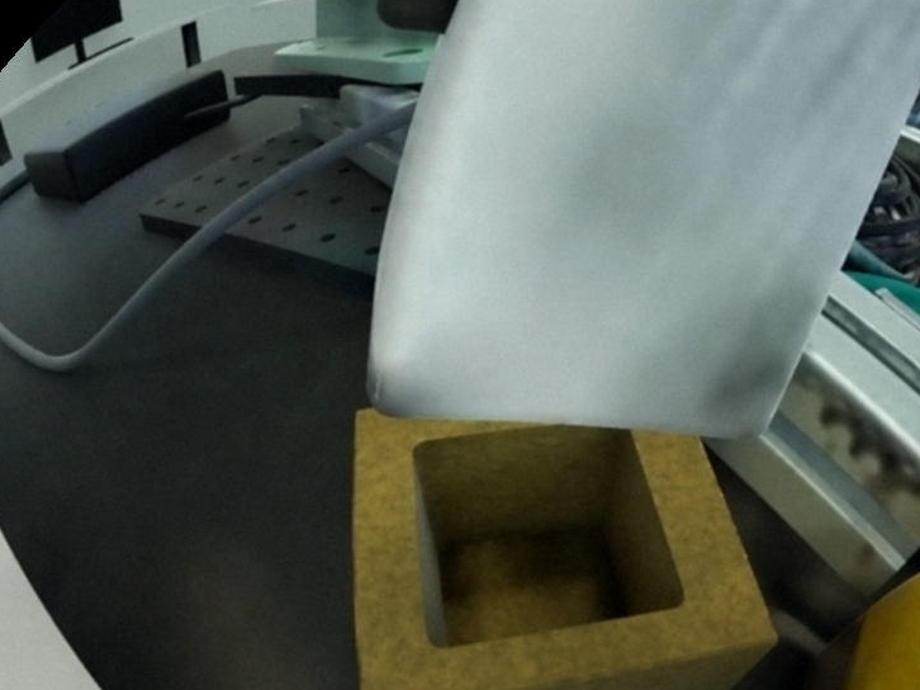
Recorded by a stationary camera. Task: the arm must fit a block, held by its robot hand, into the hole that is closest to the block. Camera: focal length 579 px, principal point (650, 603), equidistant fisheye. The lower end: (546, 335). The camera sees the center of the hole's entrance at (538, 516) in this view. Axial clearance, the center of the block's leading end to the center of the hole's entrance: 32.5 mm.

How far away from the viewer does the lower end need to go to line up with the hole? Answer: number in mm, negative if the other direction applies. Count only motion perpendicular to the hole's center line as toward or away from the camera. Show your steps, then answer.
Lower end at (546, 335), hole at (538, 516)
Gap along the axis ≈ 32.5 mm
Pushed straight in, it lands at (536, 516)
Its miss has a component of 0.2 px away from the viewer
Scale that way ≈ 5.72 px/mm
Offset = 0.2 / 5.72 = 0.0 mm
=> 0.0
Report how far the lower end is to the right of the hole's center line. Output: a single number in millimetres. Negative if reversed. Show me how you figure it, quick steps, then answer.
Lower end at (546, 335), hole at (538, 516)
Gap along the axis ≈ 32.5 mm
Pushed straight in, it lands at (536, 516)
Its miss has a component of 2.0 px to the left
Scale that way ≈ 6.91 px/mm
Offset = 2.0 / 6.91 = 0.3 mm
=> -0.3
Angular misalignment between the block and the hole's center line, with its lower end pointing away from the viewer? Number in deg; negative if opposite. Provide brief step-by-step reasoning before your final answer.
If it were straight, the block would be seen about 52° from end-on
It's seen about 67° from end-on
Its top leans 67 - 52 = 15° away from the viewer, so its lower end points toward the viewer
=> -15
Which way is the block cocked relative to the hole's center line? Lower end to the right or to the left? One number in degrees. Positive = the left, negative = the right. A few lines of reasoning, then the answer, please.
Lower end at (546, 335)
30 mm back along its center line: (646, 47)
If it were straight, that would be at (581, 36)
The difference has a component of 70.6 px to the right
At about 13.06 px/mm, that's 70.6 / 13.06 = 5.4 mm
Its top leans asin(5.4 / 30) = 10° that way, so its lower end points to the left
=> 10
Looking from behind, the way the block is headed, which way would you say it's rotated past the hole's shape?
Counterclockwise.
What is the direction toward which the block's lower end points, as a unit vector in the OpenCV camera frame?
[-0.34, 0.63, 0.70]
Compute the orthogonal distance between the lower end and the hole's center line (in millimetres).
0.3
